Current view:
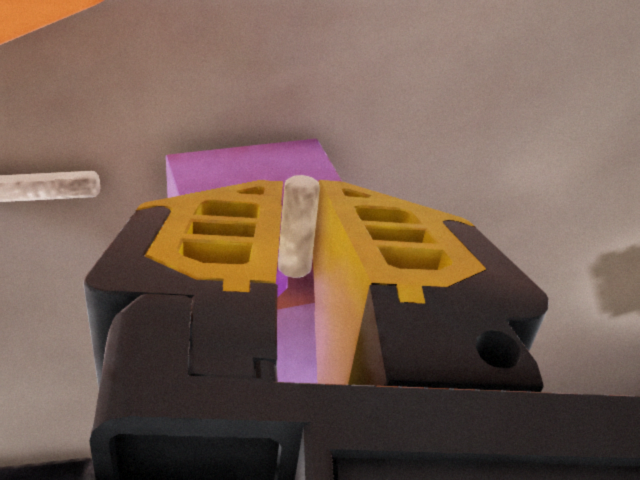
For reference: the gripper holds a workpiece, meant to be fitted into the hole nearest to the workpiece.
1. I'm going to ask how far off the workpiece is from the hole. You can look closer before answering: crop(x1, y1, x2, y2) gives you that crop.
crop(190, 160, 410, 380)
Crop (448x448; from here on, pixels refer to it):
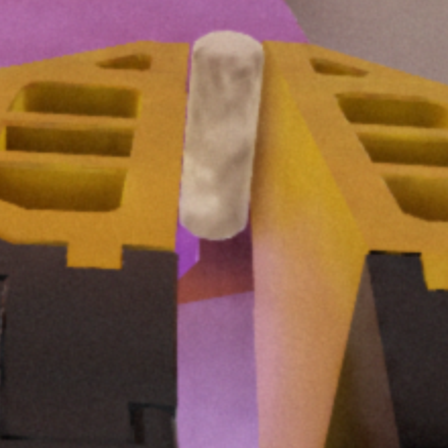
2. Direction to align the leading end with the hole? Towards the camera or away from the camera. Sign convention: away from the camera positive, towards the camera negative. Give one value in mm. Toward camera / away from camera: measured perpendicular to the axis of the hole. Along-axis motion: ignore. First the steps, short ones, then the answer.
Leading end at (212, 226), hole at (146, 245)
Gap along the axis ≈ 4.4 mm
Pushed straight in, it lands at (209, 253)
Its miss has a component of 3.0 px towards the camera
Scale that way ≈ 6.12 px/mm
Offset = 3.0 / 6.12 = 0.5 mm
=> 0.5
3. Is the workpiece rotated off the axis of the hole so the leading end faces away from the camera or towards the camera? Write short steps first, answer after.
Leading end at (212, 226)
20 mm back along its center line: (227, 67)
If it were straight, that would be at (226, 88)
The difference has a component of 24.0 px away from the camera
At about 5.84 px/mm, that's 24.0 / 5.84 = 4.1 mm
Its rear end leans asin(4.1 / 20) = 12° that way, so its leading end points towards the camera
=> Towards
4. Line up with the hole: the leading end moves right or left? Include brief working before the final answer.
Leading end at (212, 226), hole at (146, 245)
Gap along the axis ≈ 4.4 mm
Pushed straight in, it lands at (209, 253)
Its miss has a component of 63.1 px right
Scale that way ≈ 8.69 px/mm
Offset = 63.1 / 8.69 = 7.3 mm
=> Left
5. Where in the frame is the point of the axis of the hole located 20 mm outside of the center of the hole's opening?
(155, 111)
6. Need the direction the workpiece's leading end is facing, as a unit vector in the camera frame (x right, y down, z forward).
[-0.10, 0.87, 0.49]
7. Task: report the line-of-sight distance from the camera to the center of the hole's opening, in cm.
17.0 cm
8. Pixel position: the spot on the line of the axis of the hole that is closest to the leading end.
(148, 217)
